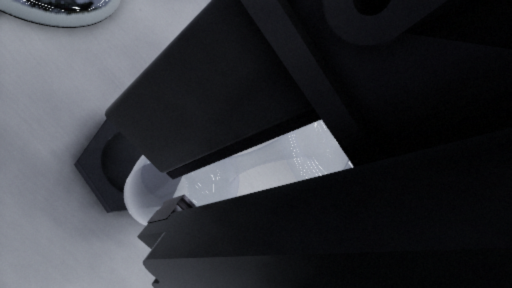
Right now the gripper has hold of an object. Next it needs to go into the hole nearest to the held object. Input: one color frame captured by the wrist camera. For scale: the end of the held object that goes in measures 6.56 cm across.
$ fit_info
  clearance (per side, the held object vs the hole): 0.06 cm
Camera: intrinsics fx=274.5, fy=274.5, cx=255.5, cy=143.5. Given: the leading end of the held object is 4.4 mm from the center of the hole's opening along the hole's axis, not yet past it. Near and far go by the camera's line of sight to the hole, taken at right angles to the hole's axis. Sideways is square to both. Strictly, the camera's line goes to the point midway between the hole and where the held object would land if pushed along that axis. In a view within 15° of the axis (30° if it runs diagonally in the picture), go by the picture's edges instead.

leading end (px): [158, 192]
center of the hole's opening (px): [140, 160]
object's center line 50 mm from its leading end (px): [182, 184]
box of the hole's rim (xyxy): [100, 127, 173, 196]
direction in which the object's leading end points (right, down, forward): [-0.65, 0.26, 0.72]
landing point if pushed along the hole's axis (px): [156, 193]
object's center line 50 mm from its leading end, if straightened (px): [182, 184]
